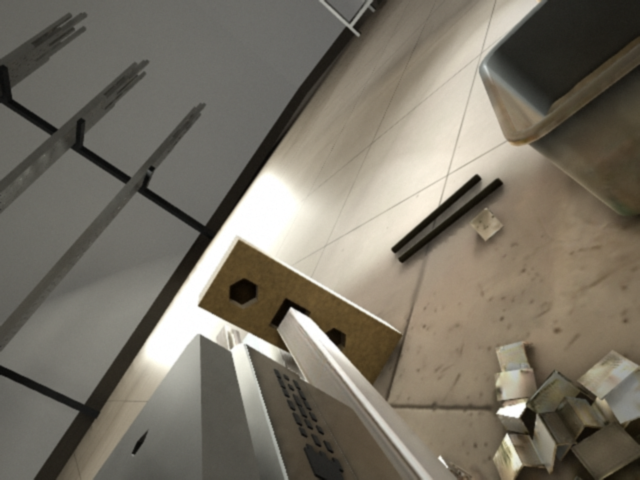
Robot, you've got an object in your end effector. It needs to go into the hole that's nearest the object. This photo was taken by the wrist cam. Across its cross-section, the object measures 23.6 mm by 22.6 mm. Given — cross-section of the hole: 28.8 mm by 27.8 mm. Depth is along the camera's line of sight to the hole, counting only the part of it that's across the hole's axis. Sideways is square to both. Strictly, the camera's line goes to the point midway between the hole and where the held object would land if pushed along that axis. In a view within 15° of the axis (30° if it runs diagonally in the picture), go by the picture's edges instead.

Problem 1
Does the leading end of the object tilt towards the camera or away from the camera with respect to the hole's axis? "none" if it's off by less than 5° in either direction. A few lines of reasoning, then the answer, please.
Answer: If it were straight, the object would be seen about 22° from end-on
It's seen about 21° from end-on
Its tail end leans 22 - 21 = 1° towards the camera, so its leading end points away from the camera
So: none
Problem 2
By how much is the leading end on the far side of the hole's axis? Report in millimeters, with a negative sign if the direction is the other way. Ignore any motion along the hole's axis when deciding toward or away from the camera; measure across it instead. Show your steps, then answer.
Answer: Leading end at (294, 324), hole at (290, 318)
Gap along the axis ≈ 1.8 mm
Pushed straight in, it lands at (293, 323)
Its miss has a component of 5.9 px away from the camera
Scale that way ≈ 1.05 px/mm
Offset = 5.9 / 1.05 = 5.6 mm
So: 5.6
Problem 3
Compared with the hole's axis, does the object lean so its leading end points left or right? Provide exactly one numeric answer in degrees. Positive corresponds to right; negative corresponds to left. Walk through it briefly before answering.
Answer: Leading end at (294, 324)
50 mm back along its center line: (307, 342)
If it were straight, that would be at (306, 344)
The difference has a component of 2.0 px right
At about 1.3 px/mm, that's 2.0 / 1.3 = 1.5 mm
Its tail end leans asin(1.5 / 50) = 2° that way, so its leading end points left
So: -2
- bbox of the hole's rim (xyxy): [268, 297, 311, 339]
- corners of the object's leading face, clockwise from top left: (290, 306), (311, 318), (297, 341), (276, 329)
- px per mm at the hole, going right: 1.1
